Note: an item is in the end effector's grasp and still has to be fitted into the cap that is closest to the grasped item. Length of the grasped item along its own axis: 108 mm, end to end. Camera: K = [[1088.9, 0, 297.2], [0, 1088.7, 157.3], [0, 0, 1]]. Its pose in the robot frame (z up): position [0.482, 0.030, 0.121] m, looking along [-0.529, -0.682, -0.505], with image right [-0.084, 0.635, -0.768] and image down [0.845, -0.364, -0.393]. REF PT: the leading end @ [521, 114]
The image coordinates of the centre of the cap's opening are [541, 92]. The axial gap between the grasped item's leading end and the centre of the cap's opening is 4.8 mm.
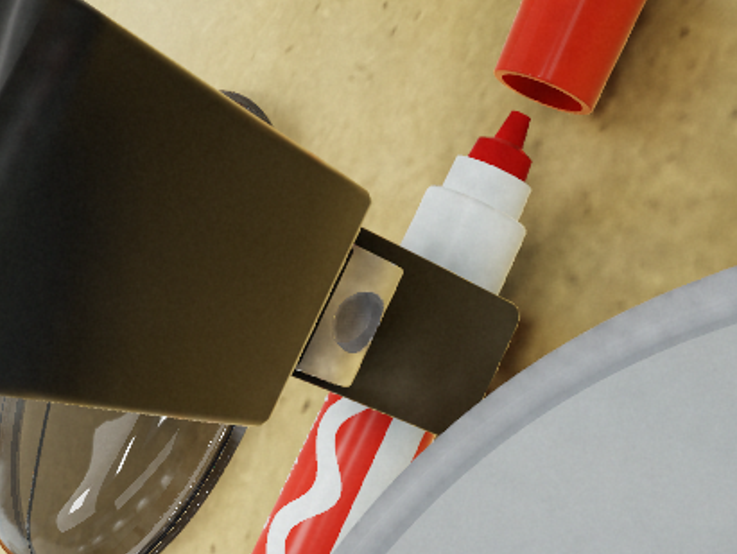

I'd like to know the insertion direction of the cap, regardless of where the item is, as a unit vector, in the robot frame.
[-0.84, 0.54, 0.00]
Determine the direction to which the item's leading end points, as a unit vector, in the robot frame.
[-0.84, 0.55, -0.02]
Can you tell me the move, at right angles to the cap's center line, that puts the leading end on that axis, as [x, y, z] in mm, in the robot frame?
[-0.2, -0.3, -2.3]
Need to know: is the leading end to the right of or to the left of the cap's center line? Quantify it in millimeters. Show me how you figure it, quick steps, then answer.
Leading end at [521, 114], cap at [541, 92]
Gap along the axis ≈ 4.8 mm
Pushed straight in, it lands at [533, 86]
Its miss has a component of 10.0 px to the left
Scale that way ≈ 6.53 px/mm
Offset = 10.0 / 6.53 = 1.5 mm
=> left, 1.5 mm
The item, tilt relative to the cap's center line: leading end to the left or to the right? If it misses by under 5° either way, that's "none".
none
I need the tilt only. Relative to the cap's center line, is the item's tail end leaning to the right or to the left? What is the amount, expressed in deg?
left, 1°
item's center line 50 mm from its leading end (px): [383, 411]
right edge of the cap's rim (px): [582, 109]
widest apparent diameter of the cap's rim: 86 px
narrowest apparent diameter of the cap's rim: 19 px
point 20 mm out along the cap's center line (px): [490, 209]
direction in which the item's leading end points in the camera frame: [0.43, -0.90, 0.08]
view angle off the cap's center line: 77°
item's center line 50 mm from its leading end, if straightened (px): [389, 414]
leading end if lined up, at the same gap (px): [529, 120]
